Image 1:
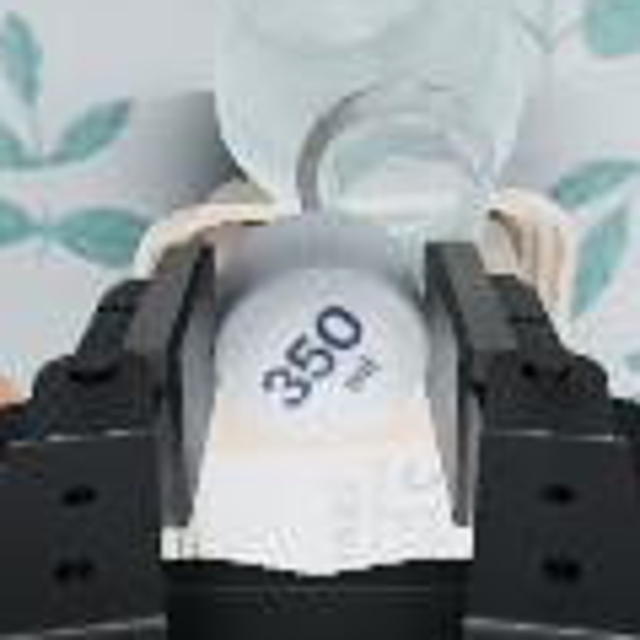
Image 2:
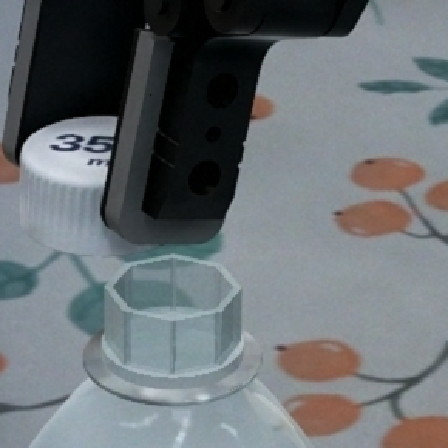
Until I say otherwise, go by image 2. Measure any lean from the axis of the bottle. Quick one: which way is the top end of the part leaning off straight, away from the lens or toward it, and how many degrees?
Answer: Away from the lens, 2°
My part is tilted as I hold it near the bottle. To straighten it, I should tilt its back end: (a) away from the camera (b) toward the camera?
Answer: b
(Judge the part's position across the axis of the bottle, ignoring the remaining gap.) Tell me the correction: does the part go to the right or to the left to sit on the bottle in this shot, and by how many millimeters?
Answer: To the right, 12.5 millimeters
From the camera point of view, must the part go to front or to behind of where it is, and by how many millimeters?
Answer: To front, 9.7 mm
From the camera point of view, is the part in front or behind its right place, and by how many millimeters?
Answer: Behind, 9.7 mm
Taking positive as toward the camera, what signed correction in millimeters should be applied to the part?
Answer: +9.7 mm
